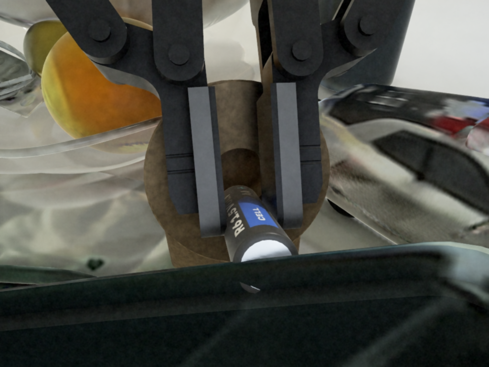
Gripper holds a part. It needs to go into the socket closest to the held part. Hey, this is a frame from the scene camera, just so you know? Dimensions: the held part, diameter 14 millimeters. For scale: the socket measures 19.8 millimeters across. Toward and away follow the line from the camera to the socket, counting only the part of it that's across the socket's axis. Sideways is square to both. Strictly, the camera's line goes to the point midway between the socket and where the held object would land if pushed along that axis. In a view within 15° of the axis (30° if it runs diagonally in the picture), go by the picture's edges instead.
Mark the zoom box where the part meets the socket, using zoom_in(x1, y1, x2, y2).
zoom_in(110, 120, 310, 320)
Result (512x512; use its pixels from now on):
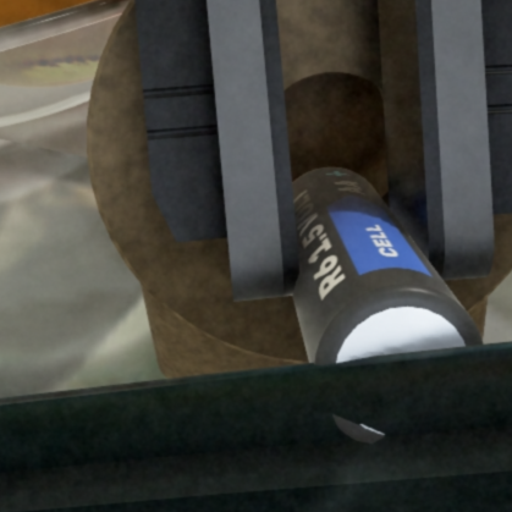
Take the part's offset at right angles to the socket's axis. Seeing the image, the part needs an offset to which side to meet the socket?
The right
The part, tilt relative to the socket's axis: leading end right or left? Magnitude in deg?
left, 2 degrees
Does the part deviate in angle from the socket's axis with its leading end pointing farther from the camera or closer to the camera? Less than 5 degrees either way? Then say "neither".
neither
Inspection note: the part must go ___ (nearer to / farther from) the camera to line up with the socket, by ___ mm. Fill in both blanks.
Nearer to, 7 mm
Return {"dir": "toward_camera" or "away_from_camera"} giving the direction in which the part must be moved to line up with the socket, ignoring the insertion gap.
{"dir": "toward_camera"}
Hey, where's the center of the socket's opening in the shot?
(332, 146)
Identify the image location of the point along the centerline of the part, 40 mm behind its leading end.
(382, 329)
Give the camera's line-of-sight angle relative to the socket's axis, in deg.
16 degrees
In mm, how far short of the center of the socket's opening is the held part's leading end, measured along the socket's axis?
6 mm
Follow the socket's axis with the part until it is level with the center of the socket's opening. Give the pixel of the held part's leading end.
(323, 205)
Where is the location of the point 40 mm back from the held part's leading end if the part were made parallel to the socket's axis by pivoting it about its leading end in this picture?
(379, 357)
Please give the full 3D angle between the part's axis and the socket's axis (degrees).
4 degrees
